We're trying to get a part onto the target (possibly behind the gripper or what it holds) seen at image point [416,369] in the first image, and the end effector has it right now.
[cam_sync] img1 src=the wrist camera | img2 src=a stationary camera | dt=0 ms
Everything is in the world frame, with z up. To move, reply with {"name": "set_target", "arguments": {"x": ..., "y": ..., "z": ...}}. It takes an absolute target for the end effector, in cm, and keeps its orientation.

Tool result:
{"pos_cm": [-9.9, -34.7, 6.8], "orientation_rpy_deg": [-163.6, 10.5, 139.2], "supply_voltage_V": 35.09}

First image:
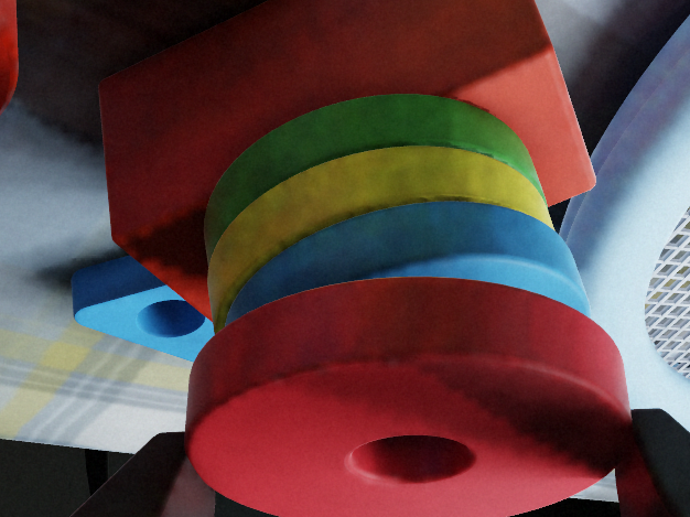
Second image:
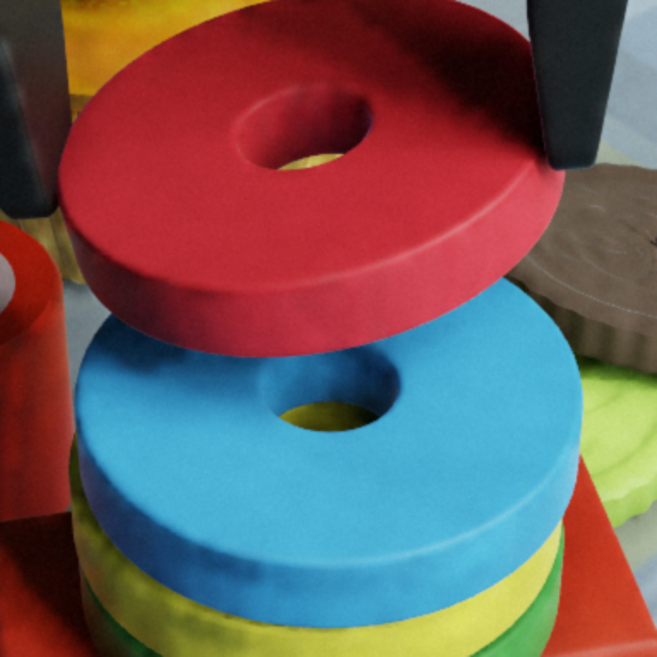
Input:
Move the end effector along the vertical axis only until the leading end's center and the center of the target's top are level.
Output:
{"name": "set_target", "arguments": {"x": -9.9, "y": -34.7, "z": 5.8}}
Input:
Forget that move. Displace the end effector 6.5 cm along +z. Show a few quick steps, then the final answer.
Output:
Now at [-9.9, -34.7, 6.8]
Move by [0.0, 0.0, 6.5]
x: -9.9 + 0.0 = -9.9
y: -34.7 + 0.0 = -34.7
z: 6.8 + 6.5 = 13.3
=> {"name": "set_target", "arguments": {"x": -9.9, "y": -34.7, "z": 13.3}}
